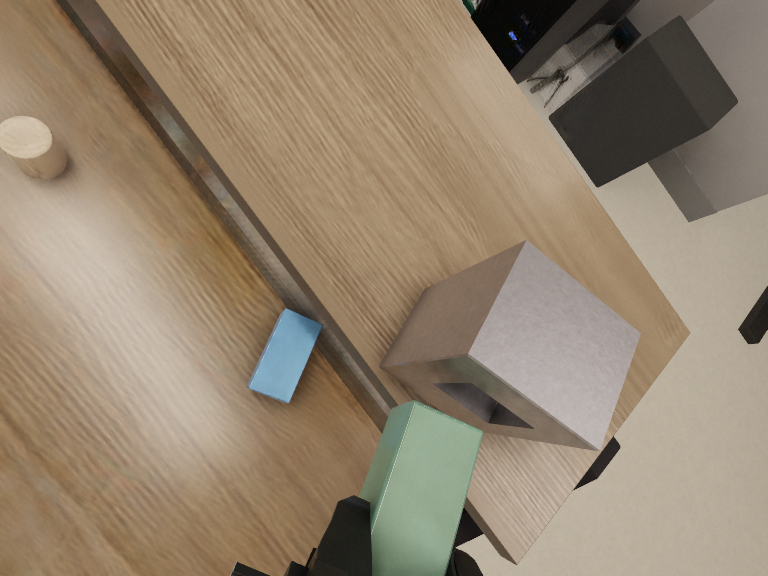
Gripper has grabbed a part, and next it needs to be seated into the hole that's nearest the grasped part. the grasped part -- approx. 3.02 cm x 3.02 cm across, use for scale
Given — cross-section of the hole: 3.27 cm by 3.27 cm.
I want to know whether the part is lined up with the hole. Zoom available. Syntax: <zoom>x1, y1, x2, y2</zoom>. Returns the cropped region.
<zoom>280, 216, 640, 576</zoom>
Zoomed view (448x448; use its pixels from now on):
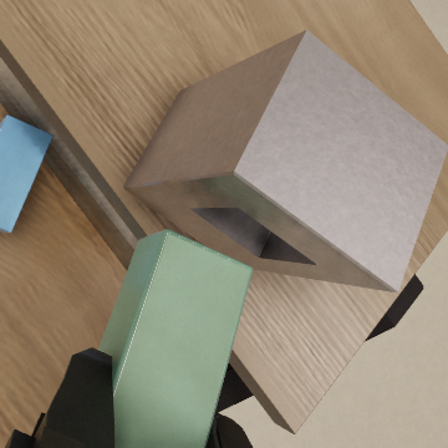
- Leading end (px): [193, 251]
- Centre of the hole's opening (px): [249, 234]
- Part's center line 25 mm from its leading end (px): [168, 330]
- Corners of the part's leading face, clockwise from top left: [138, 237], [167, 226], [255, 267], [215, 272]
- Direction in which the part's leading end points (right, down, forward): [0.35, -0.83, 0.43]
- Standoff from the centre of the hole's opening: 14 mm
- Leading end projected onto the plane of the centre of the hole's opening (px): [212, 213]
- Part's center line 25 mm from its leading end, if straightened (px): [156, 323]
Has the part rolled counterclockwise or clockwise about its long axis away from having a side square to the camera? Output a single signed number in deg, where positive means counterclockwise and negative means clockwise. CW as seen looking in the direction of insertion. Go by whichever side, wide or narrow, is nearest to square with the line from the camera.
-18
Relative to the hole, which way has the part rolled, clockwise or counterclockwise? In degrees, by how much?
8° counterclockwise
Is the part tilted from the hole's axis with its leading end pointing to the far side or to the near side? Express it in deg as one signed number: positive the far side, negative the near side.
+1
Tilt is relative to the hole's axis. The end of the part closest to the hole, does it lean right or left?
It leans left.
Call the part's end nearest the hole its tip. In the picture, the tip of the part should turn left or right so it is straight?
right
